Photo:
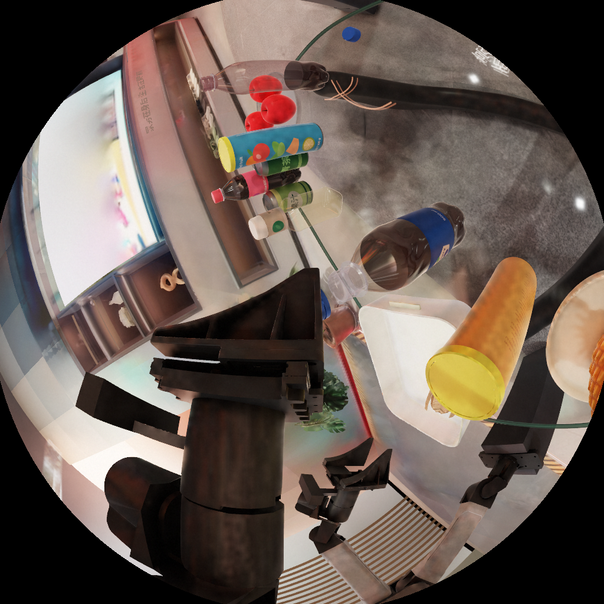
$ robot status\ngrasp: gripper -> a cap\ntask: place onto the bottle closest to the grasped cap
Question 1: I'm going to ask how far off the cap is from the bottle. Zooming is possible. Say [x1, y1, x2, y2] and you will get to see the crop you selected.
[280, 220, 380, 320]
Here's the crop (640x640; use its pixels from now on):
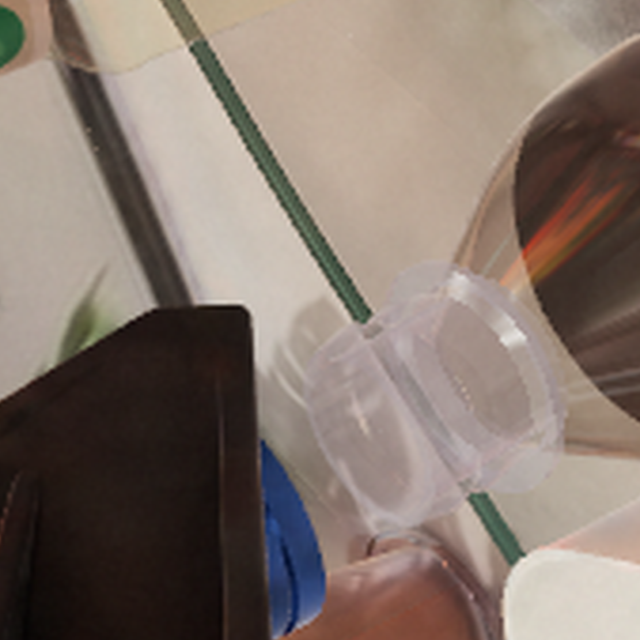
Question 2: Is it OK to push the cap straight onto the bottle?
Yes. It's lined up and straight, so guide it straight on.
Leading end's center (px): [244, 508]
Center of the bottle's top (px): [366, 438]
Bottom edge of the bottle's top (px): [417, 527]
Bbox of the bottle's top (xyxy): [302, 346, 435, 528]
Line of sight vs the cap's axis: 67.9°
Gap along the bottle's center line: 19.0 mm
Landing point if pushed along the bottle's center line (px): [366, 438]
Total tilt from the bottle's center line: 0.7°
